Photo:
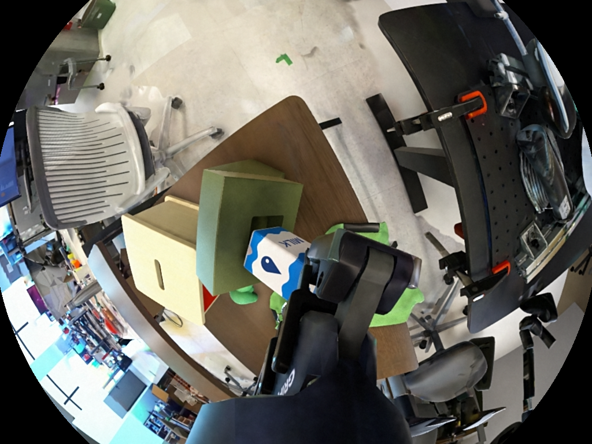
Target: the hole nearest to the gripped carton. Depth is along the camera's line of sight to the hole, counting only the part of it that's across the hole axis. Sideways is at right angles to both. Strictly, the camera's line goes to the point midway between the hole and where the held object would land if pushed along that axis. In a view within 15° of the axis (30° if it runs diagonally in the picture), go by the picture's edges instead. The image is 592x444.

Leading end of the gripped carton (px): [260, 245]
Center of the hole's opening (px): [265, 235]
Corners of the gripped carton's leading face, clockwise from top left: [251, 230], [278, 226], [268, 258], [242, 266]
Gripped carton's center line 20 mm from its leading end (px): [276, 256]
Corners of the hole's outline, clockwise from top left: [252, 216], [284, 215], [276, 250], [246, 257]
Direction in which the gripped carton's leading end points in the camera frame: [-0.78, -0.41, 0.47]
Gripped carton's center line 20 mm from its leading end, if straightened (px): [274, 254]
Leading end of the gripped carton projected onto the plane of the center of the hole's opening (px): [258, 243]

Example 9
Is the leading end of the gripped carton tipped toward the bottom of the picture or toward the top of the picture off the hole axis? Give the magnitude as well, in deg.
1 deg up

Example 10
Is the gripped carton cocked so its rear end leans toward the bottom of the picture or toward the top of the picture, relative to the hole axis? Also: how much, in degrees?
1 deg down

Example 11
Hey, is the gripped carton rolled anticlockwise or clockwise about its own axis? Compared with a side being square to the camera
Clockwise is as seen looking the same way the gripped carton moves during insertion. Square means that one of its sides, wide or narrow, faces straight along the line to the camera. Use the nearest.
Anticlockwise

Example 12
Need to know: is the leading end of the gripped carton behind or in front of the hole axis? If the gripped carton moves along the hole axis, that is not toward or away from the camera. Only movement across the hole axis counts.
In front

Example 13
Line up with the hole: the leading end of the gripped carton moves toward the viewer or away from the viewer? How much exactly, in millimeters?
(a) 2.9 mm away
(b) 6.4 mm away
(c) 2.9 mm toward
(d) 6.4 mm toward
a

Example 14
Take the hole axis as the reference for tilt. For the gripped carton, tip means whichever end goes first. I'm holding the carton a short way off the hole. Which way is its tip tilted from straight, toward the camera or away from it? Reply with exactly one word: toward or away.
toward

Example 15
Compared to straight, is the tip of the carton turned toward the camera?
Yes
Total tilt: 10 deg
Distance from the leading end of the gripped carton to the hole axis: 11.2 mm
